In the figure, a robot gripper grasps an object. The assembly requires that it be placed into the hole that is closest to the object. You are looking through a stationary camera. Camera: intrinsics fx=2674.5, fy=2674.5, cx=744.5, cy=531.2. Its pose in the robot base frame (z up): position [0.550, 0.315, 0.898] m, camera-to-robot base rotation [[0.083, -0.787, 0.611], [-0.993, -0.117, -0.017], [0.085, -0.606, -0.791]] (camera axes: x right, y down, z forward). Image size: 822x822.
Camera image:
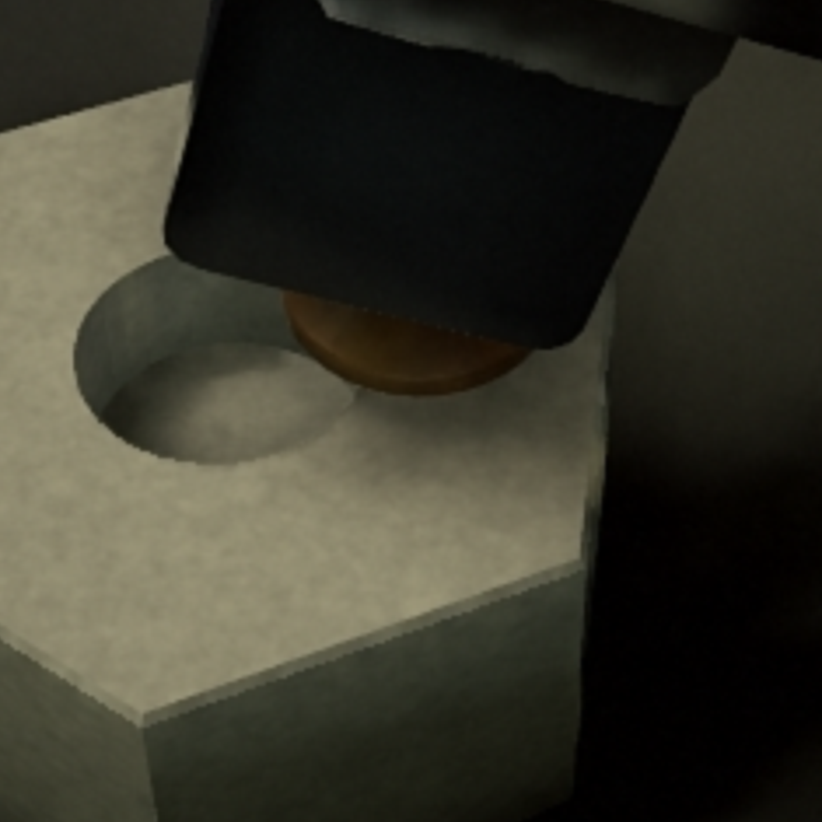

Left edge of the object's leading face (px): (281, 303)
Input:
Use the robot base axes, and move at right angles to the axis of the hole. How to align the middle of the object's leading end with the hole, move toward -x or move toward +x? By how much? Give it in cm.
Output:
0.40 cm -x
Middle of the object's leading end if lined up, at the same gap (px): (219, 329)
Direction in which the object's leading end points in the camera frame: [-0.09, 0.61, 0.79]
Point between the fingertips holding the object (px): (391, 169)
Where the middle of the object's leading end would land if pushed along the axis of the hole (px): (420, 319)
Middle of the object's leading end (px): (420, 297)
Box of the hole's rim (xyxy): [73, 245, 367, 464]
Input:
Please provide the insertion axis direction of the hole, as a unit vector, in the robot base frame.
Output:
[0.00, 0.00, -1.00]
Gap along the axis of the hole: 0.19 cm
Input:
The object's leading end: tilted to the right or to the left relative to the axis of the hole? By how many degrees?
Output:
0°
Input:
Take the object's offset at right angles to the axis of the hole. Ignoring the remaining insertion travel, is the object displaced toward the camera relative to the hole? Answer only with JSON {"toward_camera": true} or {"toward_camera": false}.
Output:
{"toward_camera": false}
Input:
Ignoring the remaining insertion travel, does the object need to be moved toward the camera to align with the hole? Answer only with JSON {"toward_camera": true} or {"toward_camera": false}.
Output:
{"toward_camera": true}
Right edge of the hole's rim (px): (368, 344)
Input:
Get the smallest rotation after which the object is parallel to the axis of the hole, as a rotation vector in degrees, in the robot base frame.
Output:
[0, 0, 0]
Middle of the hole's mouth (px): (221, 351)
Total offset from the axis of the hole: 1.12 cm
